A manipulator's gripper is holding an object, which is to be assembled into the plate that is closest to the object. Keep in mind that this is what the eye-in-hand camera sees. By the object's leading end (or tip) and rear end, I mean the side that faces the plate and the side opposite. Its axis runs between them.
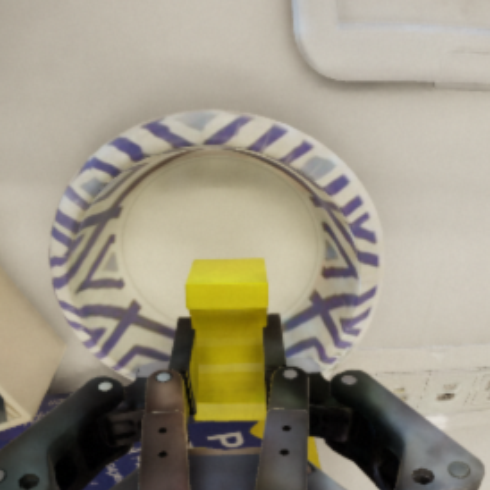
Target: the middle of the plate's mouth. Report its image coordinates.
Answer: [214, 290]
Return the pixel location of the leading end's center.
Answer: [230, 324]
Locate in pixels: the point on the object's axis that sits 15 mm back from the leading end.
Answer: [229, 341]
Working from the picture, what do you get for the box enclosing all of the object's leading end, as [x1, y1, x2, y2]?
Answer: [192, 257, 264, 383]
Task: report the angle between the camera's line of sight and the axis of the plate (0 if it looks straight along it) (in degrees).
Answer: 32
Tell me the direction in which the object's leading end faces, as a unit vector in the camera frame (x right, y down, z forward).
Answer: [0.08, -0.23, 0.97]
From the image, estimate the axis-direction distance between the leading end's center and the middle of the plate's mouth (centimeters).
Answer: 1.05
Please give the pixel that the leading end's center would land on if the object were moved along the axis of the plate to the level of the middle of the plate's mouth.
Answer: [231, 310]
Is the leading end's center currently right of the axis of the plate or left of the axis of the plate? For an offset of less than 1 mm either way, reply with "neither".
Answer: right
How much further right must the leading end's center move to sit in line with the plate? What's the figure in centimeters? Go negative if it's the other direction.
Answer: -0.77
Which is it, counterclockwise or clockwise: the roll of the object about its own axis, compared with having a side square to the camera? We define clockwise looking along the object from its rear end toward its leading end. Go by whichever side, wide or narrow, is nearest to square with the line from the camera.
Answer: counterclockwise
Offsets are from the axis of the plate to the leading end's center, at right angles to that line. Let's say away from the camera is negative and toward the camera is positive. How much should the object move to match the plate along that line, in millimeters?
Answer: +10.2 mm
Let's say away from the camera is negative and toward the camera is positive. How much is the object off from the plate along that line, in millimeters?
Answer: -10.2 mm
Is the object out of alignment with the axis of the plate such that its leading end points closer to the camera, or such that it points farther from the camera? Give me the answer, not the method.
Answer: farther
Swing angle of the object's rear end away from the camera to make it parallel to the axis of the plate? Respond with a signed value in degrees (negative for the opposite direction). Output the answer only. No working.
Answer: +10
